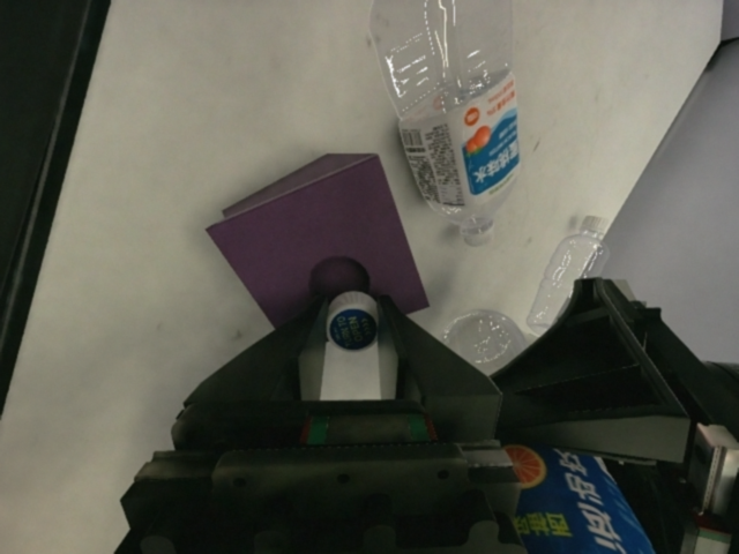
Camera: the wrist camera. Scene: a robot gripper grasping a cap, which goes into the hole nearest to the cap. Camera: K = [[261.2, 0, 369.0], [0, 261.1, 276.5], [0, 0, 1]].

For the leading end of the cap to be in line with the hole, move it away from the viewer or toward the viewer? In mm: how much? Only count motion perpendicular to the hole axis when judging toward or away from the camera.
toward, 17.3 mm

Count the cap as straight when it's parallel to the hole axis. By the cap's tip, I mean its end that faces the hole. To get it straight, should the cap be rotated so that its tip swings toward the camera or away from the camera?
Toward the camera

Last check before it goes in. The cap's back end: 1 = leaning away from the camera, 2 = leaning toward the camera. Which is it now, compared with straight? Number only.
2
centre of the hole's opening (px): [339, 284]
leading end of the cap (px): [353, 315]
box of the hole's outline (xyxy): [308, 256, 370, 310]
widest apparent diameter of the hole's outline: 62 px
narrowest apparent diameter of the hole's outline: 54 px
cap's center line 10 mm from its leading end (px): [353, 324]
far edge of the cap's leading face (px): [352, 337]
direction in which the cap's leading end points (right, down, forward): [-0.05, -0.35, 0.93]
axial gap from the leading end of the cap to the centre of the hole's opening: 4.1 mm
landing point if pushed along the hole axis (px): [353, 311]
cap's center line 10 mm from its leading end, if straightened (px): [353, 325]
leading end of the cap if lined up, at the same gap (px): [338, 288]
